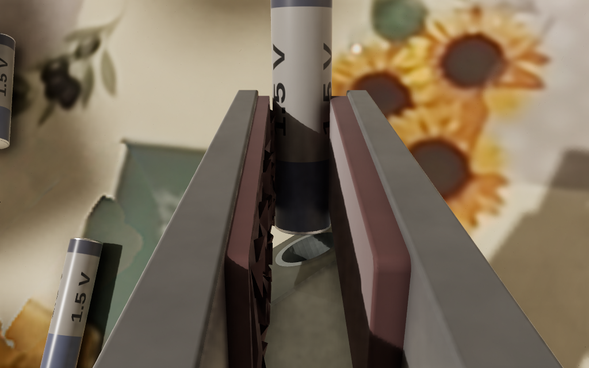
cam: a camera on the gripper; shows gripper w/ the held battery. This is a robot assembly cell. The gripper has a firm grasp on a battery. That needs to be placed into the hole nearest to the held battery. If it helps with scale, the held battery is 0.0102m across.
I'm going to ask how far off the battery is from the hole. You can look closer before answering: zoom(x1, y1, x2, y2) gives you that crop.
zoom(150, 0, 460, 310)
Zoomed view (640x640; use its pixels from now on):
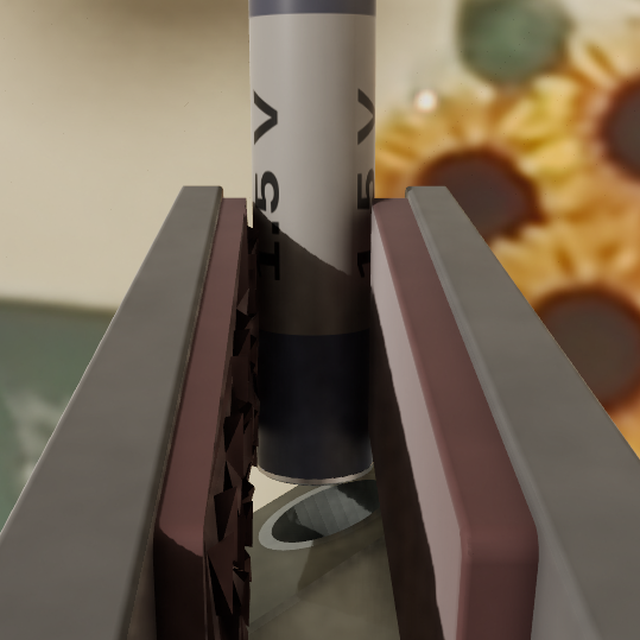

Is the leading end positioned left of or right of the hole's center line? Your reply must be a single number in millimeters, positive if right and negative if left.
-0.3

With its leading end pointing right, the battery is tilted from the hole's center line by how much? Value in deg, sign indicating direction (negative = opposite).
-21
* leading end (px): (314, 480)
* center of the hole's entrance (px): (329, 510)
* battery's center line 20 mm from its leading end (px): (313, 255)
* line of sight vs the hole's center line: 70°
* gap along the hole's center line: 3.2 mm
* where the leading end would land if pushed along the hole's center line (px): (327, 512)
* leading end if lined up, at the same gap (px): (317, 478)
